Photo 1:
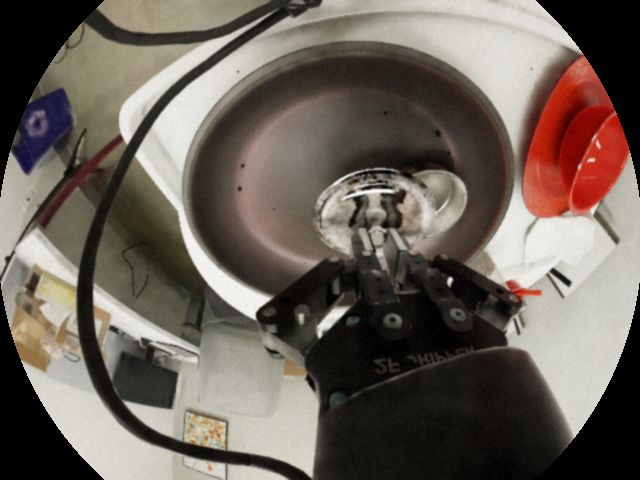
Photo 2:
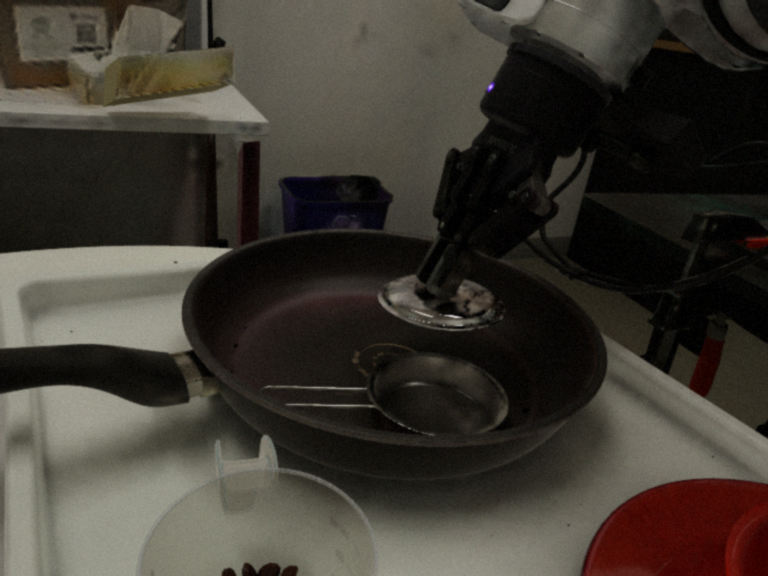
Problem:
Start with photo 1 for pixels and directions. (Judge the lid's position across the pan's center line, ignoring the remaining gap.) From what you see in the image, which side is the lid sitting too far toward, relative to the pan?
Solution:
The right

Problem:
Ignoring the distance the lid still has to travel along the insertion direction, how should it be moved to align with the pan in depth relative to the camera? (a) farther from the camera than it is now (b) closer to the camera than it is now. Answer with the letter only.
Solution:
a

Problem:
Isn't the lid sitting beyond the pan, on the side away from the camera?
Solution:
No

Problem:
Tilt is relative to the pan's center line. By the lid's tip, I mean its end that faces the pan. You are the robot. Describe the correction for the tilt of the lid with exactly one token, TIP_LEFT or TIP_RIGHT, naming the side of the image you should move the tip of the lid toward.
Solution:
TIP_LEFT

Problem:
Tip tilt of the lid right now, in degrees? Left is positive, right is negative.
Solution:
-4.4°
